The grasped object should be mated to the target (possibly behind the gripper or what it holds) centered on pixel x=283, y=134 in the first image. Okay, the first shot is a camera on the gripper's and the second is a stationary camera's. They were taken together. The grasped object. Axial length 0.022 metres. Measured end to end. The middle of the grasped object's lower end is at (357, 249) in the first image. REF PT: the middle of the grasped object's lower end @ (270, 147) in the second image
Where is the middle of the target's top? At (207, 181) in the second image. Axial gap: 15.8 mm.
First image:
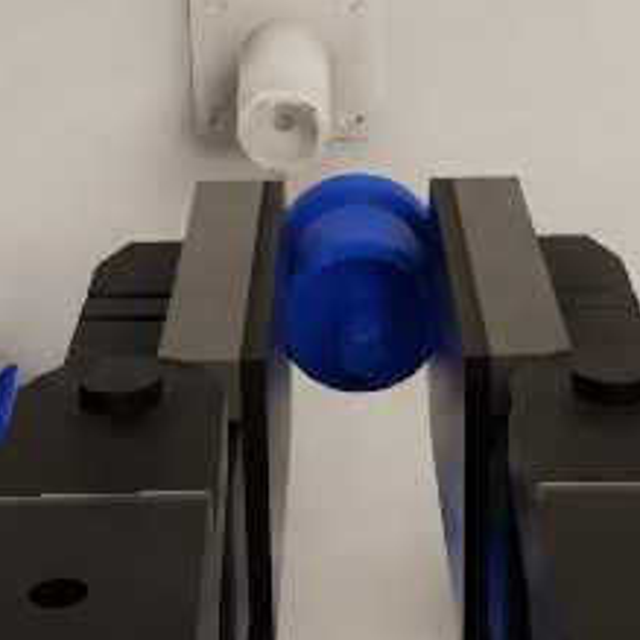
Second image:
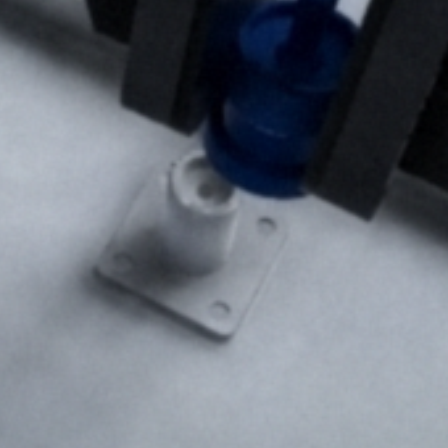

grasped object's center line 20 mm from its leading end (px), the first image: (361, 349)
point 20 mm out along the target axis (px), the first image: (281, 254)
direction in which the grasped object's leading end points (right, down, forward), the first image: [-0.04, -0.33, 0.94]
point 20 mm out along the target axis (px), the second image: (228, 80)
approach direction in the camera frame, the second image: [0.02, 0.53, 0.84]
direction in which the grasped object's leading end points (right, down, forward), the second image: [-0.06, 0.66, 0.75]
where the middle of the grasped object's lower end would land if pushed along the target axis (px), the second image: (250, 223)
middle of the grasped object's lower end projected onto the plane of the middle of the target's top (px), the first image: (353, 156)

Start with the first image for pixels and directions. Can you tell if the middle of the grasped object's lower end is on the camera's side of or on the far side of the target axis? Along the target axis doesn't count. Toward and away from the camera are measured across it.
far side

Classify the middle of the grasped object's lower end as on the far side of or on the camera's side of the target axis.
far side

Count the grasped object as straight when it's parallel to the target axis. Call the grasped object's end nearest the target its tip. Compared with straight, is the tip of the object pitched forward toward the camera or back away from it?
The tip is pitched back away from the camera.

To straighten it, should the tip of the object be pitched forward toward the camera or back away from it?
The tip should be pitched forward toward the camera.

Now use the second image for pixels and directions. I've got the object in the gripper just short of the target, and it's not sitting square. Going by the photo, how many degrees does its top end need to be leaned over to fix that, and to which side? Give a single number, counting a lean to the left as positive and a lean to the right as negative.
2°

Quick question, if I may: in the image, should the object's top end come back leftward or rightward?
It should come back 2° leftward.
